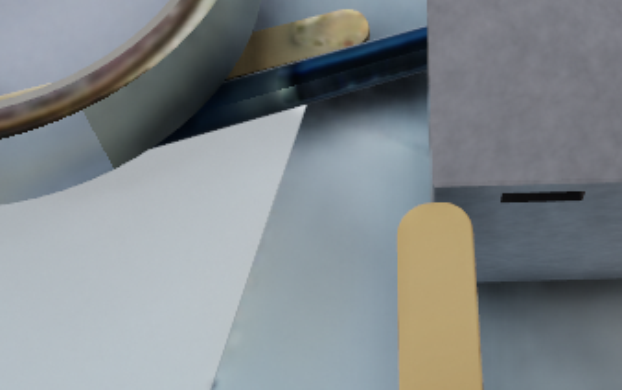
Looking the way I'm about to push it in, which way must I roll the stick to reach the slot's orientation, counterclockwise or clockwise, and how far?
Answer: Clockwise, 7°.

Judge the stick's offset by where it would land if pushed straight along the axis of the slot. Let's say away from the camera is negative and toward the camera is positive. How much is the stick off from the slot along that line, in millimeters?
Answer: +4.5 mm

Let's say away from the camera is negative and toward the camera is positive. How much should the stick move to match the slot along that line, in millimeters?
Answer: -4.5 mm

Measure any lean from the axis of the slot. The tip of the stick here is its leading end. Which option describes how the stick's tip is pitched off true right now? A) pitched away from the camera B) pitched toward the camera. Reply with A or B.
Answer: A

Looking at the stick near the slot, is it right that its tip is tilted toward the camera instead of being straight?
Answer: No

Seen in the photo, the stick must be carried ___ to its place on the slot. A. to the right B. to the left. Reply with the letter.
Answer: A

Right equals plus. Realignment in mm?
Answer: 14.3 mm

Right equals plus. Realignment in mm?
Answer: 14.3 mm
